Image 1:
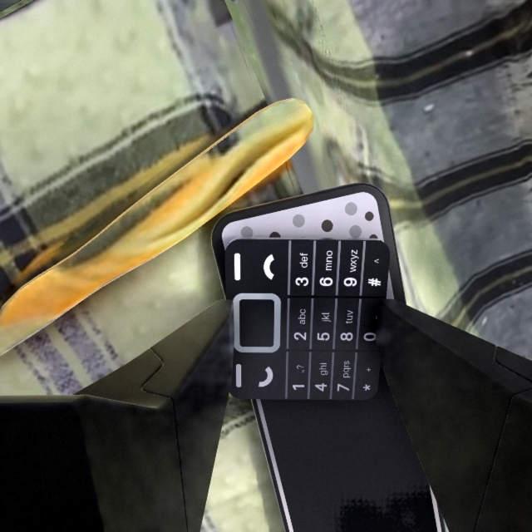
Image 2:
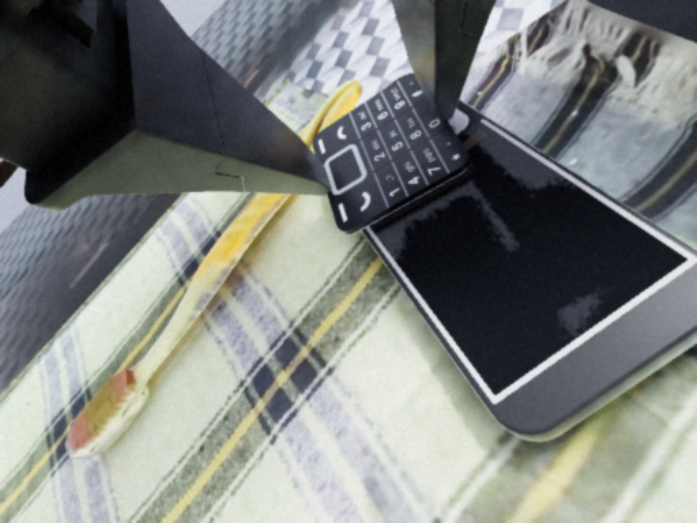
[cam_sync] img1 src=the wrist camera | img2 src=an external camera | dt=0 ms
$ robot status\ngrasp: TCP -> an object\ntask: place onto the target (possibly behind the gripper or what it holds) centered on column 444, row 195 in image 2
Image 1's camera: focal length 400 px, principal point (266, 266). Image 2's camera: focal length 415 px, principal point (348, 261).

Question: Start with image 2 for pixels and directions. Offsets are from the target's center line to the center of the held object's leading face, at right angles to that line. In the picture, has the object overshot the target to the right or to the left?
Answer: It has overshot to the left.

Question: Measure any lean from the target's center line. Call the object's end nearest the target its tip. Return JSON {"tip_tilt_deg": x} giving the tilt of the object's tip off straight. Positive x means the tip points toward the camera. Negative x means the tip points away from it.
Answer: {"tip_tilt_deg": -4.7}

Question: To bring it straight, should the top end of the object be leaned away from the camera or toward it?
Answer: Lean it 4.7 degrees away from the camera.

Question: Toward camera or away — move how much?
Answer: 26.8 mm toward the camera.

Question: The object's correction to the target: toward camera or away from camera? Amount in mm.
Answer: Toward camera, 26.8 mm.

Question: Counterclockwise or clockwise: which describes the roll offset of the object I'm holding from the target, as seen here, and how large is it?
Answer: Clockwise, 13.6°.

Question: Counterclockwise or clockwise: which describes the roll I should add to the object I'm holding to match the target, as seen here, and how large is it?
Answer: Counterclockwise, 13.6°.
